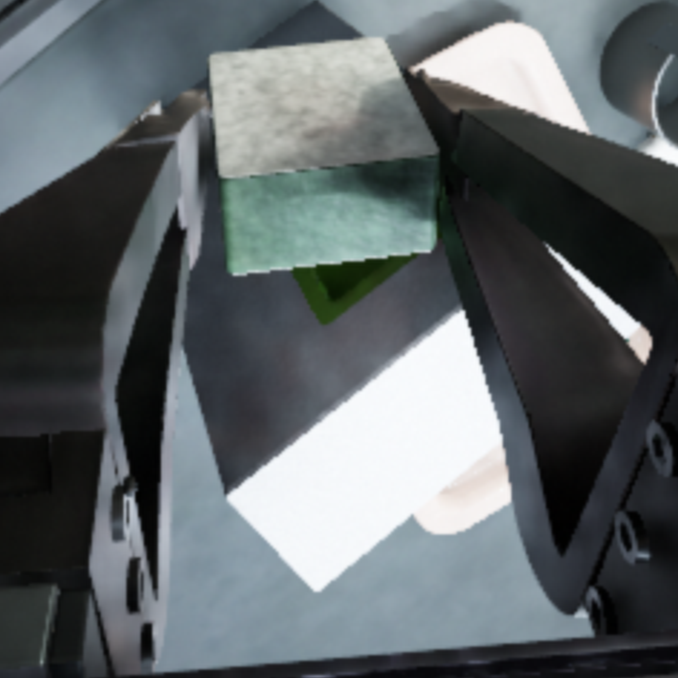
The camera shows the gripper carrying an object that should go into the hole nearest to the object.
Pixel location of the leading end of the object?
(313, 190)
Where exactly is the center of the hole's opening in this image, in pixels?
(362, 202)
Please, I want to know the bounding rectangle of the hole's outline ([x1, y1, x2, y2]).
[272, 120, 469, 305]
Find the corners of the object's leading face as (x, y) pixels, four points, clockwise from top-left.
(213, 138), (382, 120), (437, 253), (225, 279)
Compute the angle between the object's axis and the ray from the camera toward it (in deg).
48
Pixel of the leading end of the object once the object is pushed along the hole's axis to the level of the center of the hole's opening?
(381, 288)
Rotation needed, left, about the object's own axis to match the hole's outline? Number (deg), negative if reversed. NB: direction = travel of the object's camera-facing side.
-14
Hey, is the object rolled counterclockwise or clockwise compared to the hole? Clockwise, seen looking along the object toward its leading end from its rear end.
Clockwise
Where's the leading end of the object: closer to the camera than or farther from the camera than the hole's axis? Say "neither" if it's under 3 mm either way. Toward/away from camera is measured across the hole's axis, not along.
Closer
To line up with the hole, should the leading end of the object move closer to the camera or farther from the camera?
Farther
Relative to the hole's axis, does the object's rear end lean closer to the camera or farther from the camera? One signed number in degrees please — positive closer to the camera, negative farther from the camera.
9
